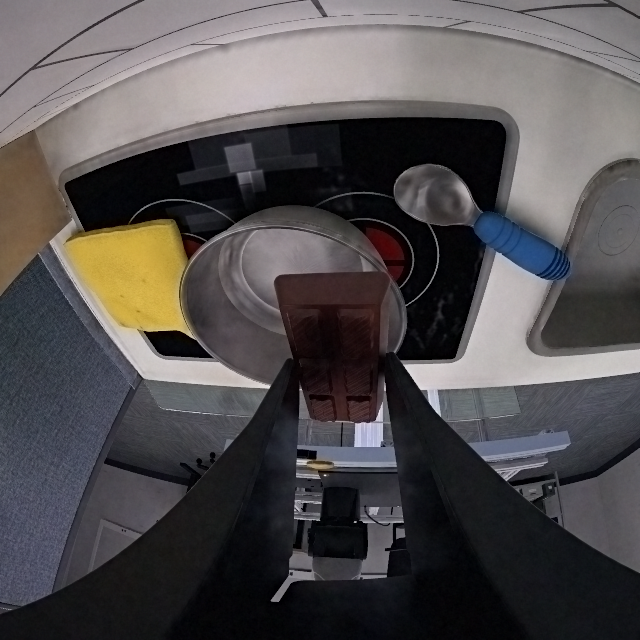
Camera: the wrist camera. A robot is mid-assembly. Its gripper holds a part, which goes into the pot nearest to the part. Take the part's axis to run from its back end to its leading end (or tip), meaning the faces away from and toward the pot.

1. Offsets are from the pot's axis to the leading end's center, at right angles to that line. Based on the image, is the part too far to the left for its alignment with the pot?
No
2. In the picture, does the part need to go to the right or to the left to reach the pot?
It needs to go to the left.
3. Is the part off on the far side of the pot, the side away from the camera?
No
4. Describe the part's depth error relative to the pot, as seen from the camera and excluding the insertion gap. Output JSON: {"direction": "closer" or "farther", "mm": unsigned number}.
{"direction": "closer", "mm": 31.1}
